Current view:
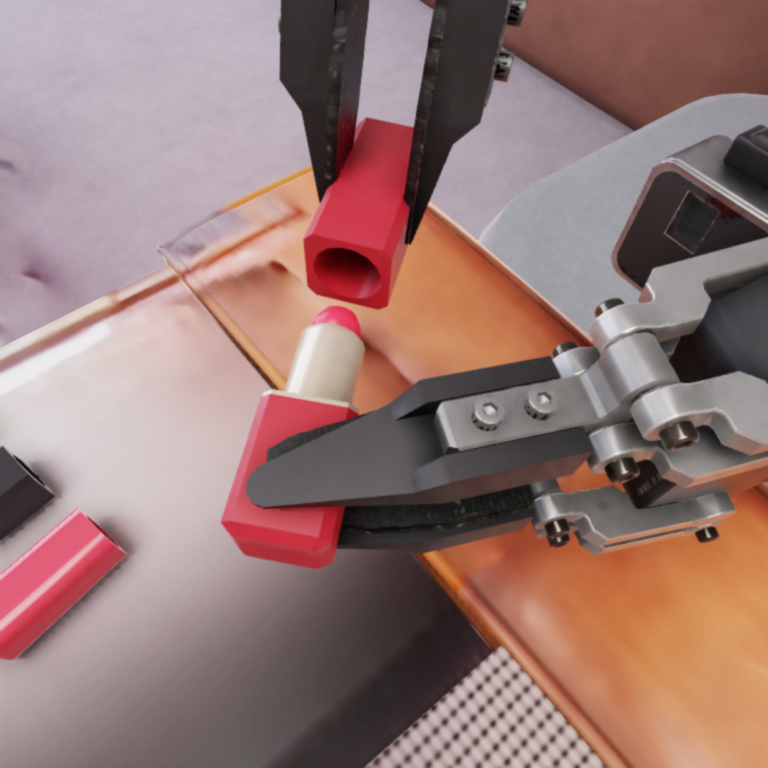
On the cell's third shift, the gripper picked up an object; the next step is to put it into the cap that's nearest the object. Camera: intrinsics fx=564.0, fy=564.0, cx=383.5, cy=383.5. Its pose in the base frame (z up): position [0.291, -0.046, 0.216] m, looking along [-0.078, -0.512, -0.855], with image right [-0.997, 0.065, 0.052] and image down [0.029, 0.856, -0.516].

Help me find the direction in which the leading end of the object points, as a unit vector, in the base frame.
[-0.23, -0.97, 0.02]
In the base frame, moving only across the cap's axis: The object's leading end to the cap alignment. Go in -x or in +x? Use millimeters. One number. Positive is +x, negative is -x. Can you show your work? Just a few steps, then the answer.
Move right ≈ -1.9 mm, along [-0.92, 0.31, -0.24]
Move away from the camera ≈ -9.1 mm, along [0.23, -0.08, -0.97]
x: -1.9 × -0.92 + -9.1 × 0.23 = -0.3 mm
Final answer: -0.3
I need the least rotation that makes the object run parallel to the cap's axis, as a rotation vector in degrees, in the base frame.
[1, 0, -5]
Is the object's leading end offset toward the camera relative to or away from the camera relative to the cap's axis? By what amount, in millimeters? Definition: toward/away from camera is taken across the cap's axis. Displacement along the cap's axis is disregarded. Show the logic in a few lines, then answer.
Leading end at (340, 312), cap at (347, 274)
Gap along the axis ≈ 4.3 mm
Pushed straight in, it lands at (346, 299)
Its miss has a component of 23.8 px away from the camera
Scale that way ≈ 2.6 px/mm
Offset = 23.8 / 2.6 = 9.2 mm
Final answer: 9.2 mm away
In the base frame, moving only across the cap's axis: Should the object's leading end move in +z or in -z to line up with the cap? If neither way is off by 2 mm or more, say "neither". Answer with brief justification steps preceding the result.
Move right ≈ -1.9 mm, along [-0.92, 0.31, -0.24]
Move away from the camera ≈ -9.1 mm, along [0.23, -0.08, -0.97]
z: -1.9 × -0.24 + -9.1 × -0.97 = 9.3 mm
Final answer: +z
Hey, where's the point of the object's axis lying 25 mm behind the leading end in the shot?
(317, 400)
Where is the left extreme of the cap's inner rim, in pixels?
(313, 260)
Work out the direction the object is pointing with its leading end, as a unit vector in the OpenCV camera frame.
[0.17, -0.85, 0.50]
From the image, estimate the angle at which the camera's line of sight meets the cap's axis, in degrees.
50
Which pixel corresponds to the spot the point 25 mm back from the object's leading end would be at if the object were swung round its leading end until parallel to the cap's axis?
(307, 397)
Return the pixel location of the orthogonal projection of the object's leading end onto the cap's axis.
(341, 287)
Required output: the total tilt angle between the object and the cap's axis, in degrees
5
